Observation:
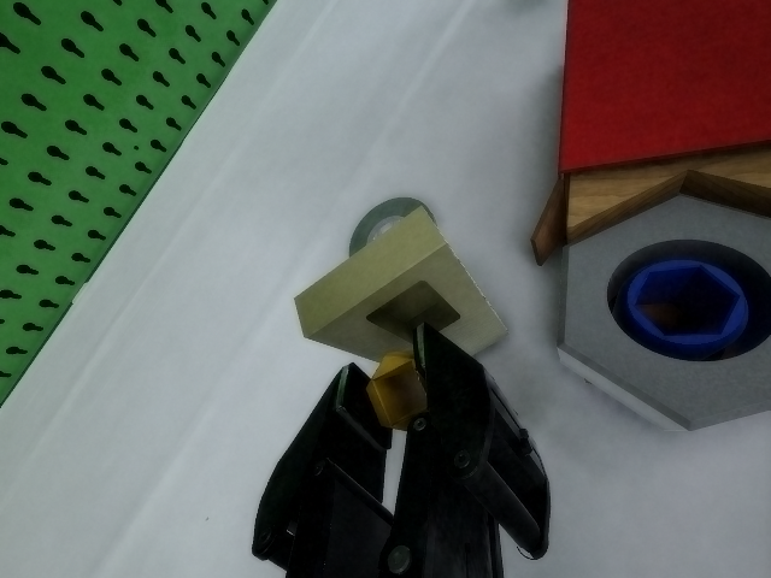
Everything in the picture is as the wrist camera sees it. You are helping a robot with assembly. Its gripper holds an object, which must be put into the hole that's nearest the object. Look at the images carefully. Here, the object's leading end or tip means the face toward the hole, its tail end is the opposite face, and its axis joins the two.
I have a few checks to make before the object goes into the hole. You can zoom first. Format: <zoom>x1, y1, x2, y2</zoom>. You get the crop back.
<zoom>270, 210, 500, 440</zoom>
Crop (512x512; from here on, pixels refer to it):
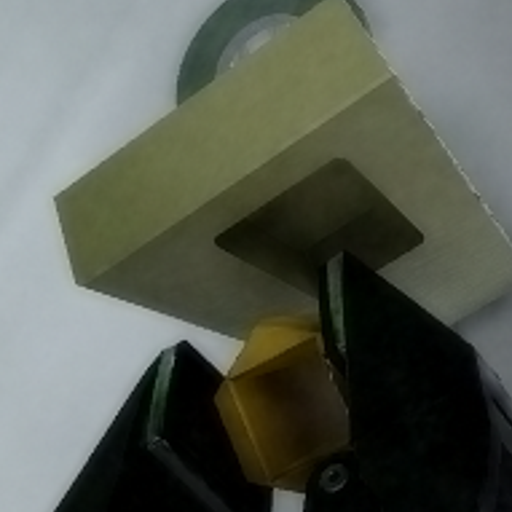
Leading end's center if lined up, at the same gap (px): (353, 284)
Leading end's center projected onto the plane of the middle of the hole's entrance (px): (285, 270)
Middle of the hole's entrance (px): (331, 240)
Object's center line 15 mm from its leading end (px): (339, 389)
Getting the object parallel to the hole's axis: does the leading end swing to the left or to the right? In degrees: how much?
0°
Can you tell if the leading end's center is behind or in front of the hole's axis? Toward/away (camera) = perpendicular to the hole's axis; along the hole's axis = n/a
Behind
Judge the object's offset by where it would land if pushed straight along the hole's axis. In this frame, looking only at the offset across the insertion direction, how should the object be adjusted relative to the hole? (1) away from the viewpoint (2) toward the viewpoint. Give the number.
2
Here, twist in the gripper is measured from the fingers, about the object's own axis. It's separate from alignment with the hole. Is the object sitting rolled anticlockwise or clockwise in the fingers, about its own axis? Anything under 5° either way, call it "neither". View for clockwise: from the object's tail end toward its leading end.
neither
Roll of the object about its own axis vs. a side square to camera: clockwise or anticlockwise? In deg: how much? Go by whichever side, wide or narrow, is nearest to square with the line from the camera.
Anticlockwise, 19°
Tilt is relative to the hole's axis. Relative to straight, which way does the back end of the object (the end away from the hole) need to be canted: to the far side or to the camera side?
Camera side
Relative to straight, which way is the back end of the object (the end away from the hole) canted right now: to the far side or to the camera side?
Far side
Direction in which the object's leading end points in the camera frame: [-0.41, -0.86, 0.31]
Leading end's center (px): (304, 314)
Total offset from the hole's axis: 11.2 mm
